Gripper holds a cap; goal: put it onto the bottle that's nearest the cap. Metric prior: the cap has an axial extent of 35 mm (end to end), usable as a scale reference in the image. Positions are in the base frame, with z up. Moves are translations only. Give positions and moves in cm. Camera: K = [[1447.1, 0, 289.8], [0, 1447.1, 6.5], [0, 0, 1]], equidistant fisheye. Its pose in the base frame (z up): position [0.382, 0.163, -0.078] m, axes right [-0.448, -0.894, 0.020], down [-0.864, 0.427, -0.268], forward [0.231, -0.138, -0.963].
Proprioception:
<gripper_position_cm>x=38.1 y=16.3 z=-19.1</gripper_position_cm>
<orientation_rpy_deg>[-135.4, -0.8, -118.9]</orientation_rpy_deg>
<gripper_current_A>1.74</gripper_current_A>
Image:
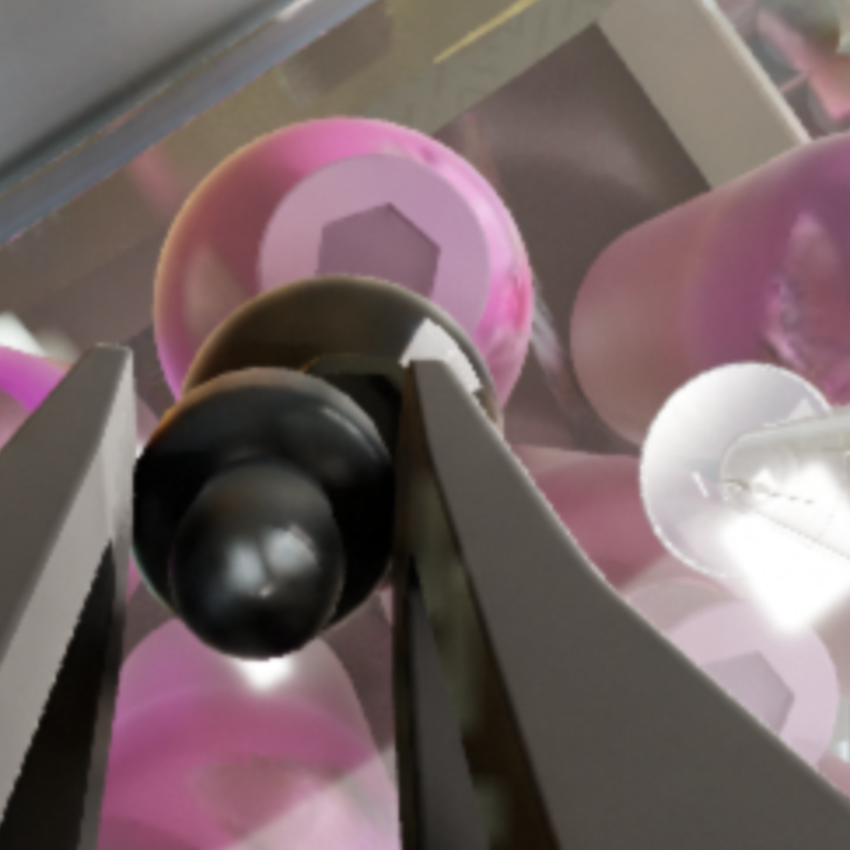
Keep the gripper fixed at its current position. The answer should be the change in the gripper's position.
x=0.0 y=0.0 z=0.0
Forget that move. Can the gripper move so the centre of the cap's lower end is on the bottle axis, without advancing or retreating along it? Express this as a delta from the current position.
x=0.0 y=-0.9 z=0.0
